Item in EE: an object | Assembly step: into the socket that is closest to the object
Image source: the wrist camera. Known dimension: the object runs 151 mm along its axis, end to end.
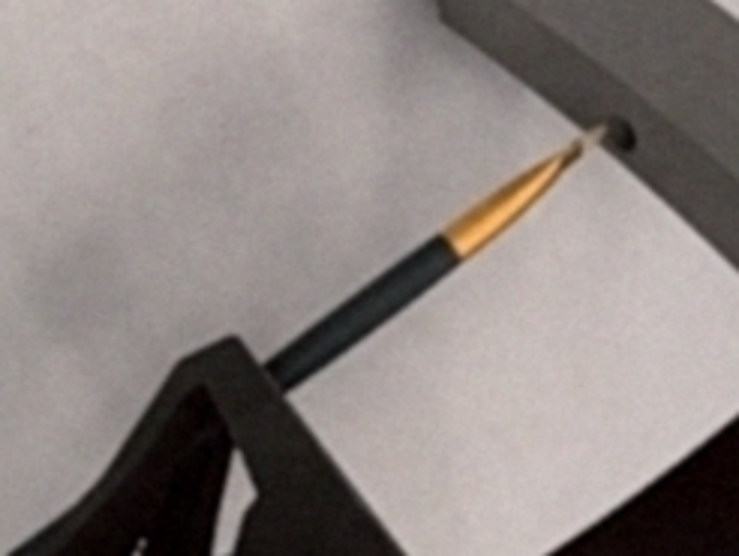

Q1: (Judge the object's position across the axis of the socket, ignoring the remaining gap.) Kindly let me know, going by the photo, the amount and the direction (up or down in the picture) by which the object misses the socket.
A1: Up, 3.1 mm
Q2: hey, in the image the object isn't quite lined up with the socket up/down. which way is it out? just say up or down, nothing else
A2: up
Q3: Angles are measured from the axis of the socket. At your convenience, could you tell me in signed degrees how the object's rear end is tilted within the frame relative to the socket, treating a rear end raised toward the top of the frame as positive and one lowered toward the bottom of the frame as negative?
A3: +4°
